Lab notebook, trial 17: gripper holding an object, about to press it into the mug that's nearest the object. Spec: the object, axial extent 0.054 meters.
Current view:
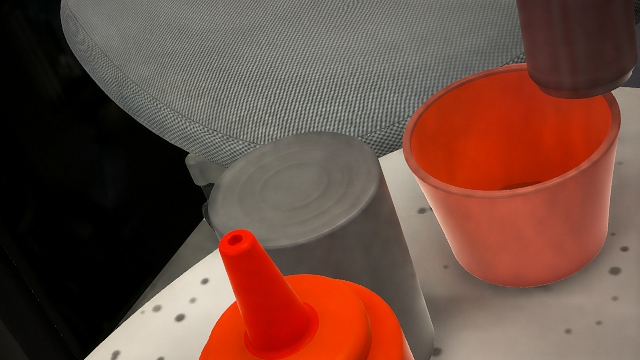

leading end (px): [583, 75]
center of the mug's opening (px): [507, 124]
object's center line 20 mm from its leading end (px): [574, 5]
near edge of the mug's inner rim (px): [514, 188]
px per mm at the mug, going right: 3.8
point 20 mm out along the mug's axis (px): [496, 62]
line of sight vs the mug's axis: 53.8 deg
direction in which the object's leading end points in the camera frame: [0.26, 0.81, 0.52]
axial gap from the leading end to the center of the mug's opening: 11.1 mm
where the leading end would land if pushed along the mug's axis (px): [587, 110]
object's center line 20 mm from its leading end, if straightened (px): [575, 8]
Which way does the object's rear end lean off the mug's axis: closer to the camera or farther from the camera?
farther
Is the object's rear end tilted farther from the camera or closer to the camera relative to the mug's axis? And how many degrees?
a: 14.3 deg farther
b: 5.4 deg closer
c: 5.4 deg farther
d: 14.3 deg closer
c
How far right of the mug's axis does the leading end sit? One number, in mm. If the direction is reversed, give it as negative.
21.1
